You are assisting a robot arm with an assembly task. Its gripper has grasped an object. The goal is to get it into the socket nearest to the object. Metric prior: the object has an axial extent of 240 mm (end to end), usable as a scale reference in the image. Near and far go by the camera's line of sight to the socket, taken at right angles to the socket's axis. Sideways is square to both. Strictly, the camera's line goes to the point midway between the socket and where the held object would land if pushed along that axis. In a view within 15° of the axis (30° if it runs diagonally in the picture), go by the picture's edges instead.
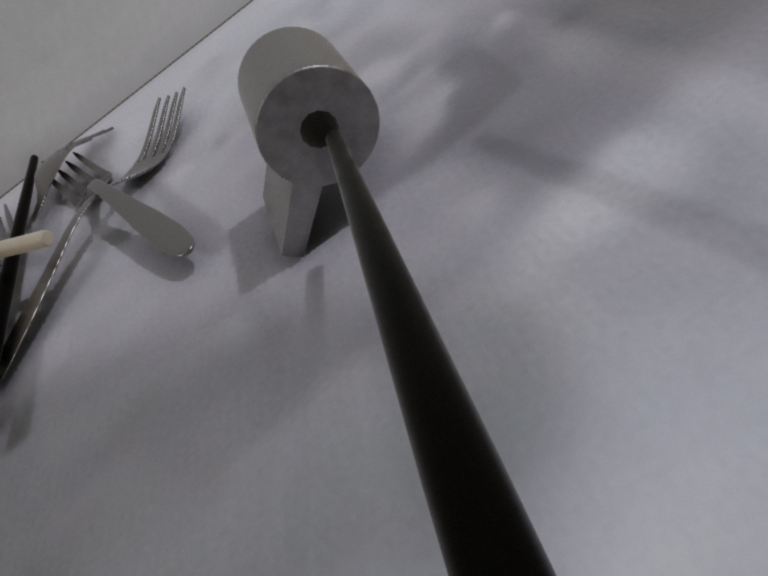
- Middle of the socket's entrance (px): (319, 129)
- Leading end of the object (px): (333, 137)
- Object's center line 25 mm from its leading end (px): (342, 159)
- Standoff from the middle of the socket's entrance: 9.8 mm
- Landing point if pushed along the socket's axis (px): (325, 124)
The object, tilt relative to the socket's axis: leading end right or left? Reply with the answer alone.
Right
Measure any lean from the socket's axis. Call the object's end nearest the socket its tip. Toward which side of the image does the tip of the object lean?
Right
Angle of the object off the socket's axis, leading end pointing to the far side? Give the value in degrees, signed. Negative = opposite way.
13
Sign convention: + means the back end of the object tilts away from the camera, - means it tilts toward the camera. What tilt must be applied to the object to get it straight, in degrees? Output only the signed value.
+13
